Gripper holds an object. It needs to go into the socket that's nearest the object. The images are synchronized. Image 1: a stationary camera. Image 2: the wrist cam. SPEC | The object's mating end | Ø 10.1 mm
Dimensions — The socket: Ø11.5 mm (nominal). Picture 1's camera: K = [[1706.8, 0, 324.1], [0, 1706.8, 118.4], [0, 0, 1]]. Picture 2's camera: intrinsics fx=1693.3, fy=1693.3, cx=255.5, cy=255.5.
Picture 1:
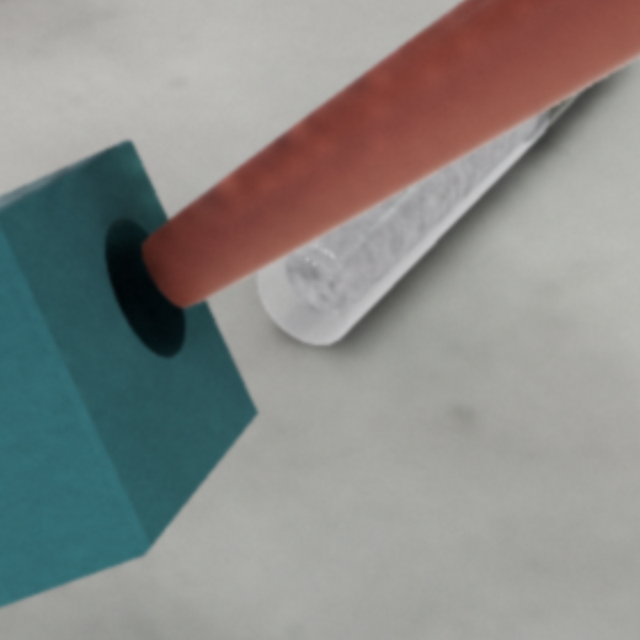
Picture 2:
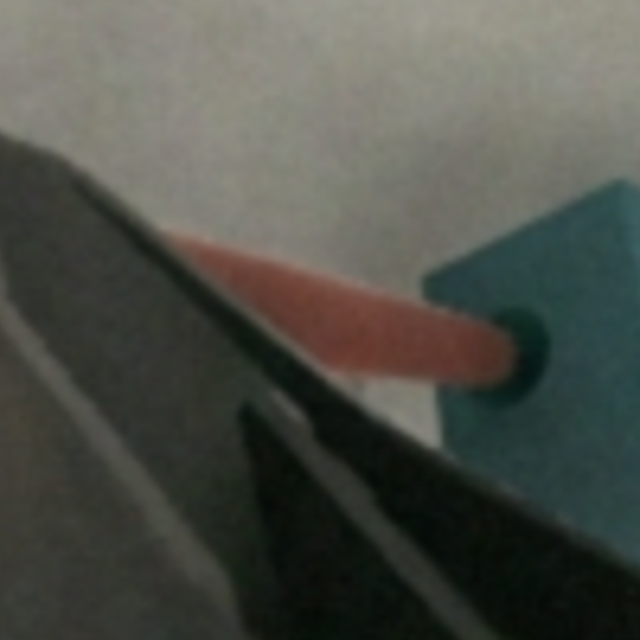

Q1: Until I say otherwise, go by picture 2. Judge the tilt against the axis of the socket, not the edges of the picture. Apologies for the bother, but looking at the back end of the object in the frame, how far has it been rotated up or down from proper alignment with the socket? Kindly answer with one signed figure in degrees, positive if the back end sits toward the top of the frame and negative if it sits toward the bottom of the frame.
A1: -11°

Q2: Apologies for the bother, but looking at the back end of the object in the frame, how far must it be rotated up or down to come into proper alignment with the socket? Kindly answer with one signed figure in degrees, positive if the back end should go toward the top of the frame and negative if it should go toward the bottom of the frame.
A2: +11°

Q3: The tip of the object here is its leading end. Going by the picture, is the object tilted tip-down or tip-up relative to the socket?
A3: tip-up
